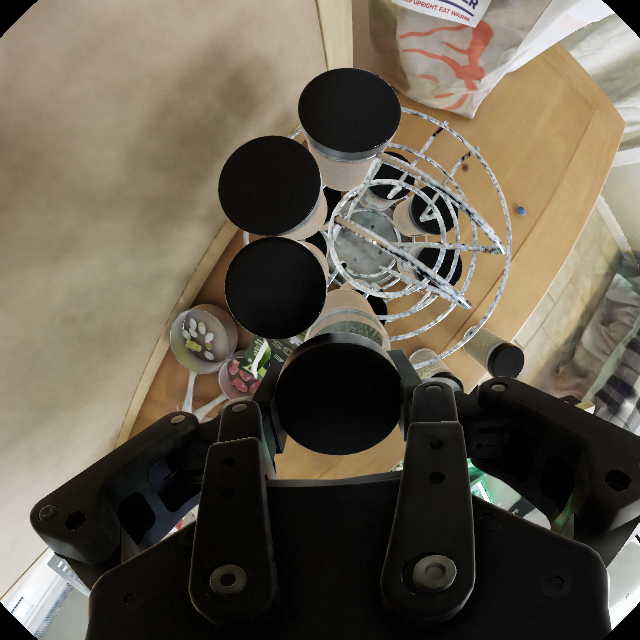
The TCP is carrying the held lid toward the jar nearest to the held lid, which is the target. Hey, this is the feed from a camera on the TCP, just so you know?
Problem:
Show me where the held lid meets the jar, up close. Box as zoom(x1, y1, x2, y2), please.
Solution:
zoom(220, 310, 410, 500)
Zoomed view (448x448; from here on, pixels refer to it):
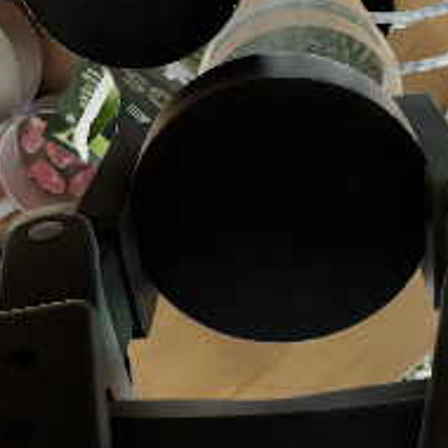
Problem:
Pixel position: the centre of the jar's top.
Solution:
(299, 101)
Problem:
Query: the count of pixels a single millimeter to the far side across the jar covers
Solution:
4.5
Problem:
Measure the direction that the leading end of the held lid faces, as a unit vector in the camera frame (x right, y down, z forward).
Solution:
[0.03, -0.24, 0.97]
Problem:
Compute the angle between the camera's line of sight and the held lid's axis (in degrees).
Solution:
28 deg
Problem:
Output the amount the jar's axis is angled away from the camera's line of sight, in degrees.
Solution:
20 deg
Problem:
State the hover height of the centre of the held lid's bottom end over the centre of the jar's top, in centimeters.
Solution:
3.82 cm
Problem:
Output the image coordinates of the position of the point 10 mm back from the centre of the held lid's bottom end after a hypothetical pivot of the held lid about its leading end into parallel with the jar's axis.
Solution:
(280, 218)
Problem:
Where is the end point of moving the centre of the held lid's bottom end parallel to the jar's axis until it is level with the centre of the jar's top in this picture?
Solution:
(278, 102)
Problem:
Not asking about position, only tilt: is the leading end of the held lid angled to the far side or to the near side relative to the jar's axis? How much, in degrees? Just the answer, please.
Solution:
0 deg
